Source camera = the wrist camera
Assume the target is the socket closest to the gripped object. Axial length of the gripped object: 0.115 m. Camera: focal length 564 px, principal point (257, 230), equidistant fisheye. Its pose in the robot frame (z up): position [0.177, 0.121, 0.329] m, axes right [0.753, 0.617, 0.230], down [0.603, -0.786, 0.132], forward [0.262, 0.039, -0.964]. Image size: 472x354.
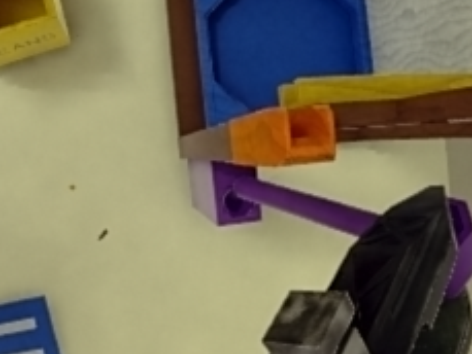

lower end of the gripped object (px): (240, 185)
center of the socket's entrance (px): (237, 201)
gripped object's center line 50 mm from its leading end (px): (315, 208)
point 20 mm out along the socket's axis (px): (247, 205)
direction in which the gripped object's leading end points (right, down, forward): [-0.56, -0.23, 0.80]
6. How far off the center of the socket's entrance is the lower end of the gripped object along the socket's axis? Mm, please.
Hard to tell when looking along the axis: probably 0 to 10 mm. A look from the side would help.
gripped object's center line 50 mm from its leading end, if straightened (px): (269, 193)
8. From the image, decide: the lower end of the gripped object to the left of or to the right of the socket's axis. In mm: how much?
right, 0.2 mm
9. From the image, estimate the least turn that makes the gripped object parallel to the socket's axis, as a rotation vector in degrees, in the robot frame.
[8, -20, 0]
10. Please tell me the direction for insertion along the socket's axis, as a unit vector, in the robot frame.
[0.00, 0.00, -1.00]
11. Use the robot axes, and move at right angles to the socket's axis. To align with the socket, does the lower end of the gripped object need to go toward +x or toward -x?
+x
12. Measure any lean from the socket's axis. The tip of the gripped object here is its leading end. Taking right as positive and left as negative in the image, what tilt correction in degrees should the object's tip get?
21°
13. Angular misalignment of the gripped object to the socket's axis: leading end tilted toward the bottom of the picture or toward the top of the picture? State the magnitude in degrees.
up, 7°
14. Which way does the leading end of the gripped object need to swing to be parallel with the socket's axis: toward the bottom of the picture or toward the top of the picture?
down
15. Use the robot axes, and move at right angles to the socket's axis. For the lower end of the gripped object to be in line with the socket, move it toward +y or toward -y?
-y
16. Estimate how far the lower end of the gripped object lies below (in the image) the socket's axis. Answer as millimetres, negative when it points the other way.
-7.0
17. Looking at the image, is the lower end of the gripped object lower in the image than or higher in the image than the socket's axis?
higher
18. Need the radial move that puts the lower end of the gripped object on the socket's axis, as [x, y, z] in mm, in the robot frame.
[4.3, -5.6, 0.0]
